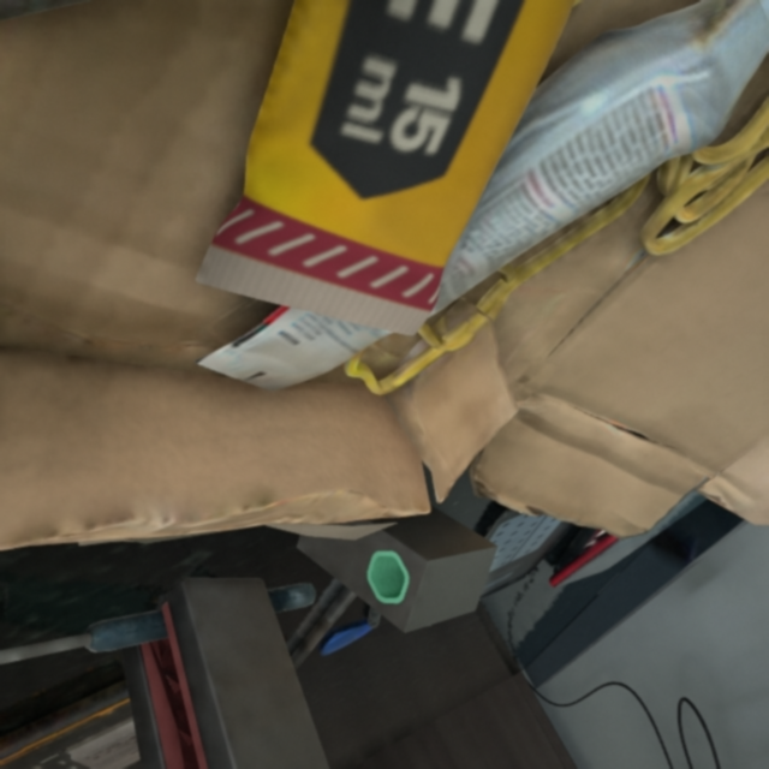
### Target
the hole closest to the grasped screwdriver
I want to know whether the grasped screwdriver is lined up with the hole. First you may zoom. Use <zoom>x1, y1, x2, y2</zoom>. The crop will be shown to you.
<zoom>240, 470, 470, 700</zoom>
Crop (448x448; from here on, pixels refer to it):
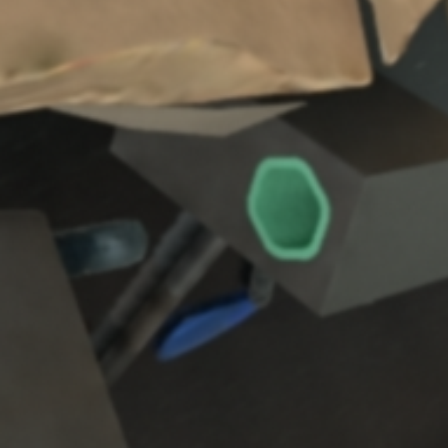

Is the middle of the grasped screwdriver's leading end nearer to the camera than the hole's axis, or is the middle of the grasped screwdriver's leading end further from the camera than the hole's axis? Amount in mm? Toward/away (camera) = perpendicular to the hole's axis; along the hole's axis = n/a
0.8 mm nearer

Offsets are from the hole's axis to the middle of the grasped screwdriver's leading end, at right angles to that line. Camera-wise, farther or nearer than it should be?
Nearer

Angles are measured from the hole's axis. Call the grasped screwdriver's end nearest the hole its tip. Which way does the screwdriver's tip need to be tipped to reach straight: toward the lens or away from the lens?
Toward the lens, by 6°.
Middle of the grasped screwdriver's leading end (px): (137, 239)
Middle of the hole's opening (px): (287, 208)
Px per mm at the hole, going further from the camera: 6.0
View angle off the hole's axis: 42°
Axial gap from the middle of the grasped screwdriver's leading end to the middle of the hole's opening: 26.0 mm
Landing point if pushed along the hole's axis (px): (292, 205)
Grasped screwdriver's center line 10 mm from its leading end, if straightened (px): (66, 255)
